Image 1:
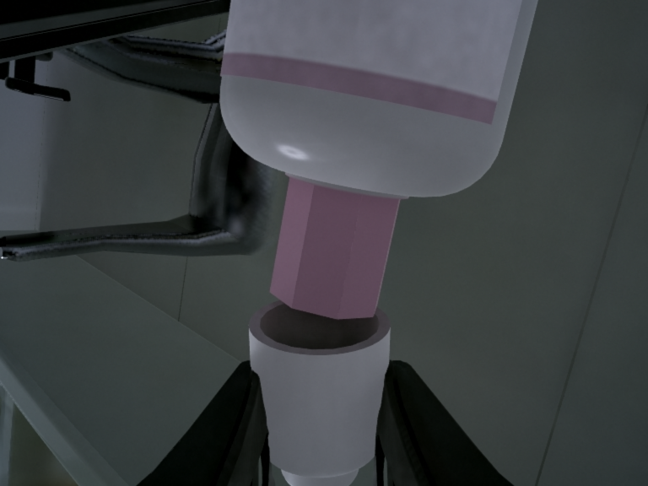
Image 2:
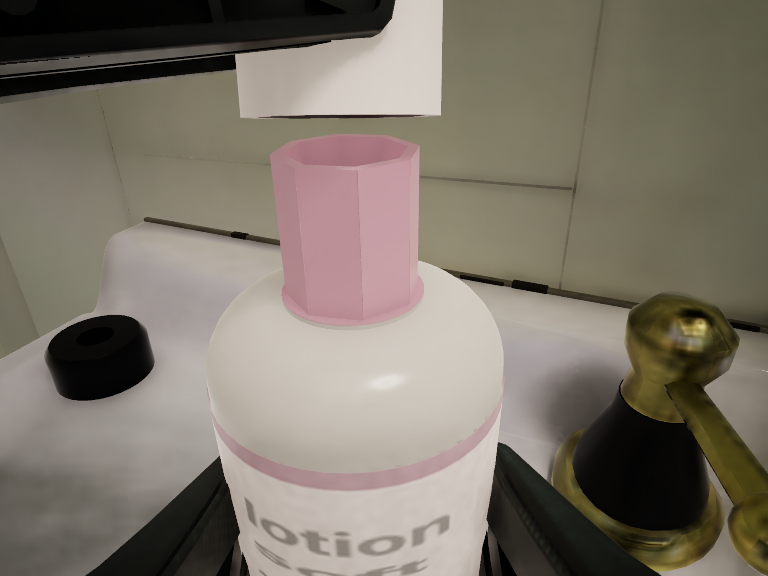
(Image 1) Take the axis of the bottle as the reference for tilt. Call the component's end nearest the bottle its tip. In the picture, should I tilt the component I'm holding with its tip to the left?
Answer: No
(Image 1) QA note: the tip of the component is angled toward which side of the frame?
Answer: Left
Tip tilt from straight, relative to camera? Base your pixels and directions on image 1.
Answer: 5° toward the camera.
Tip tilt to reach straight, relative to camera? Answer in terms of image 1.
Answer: 5° away from the camera.
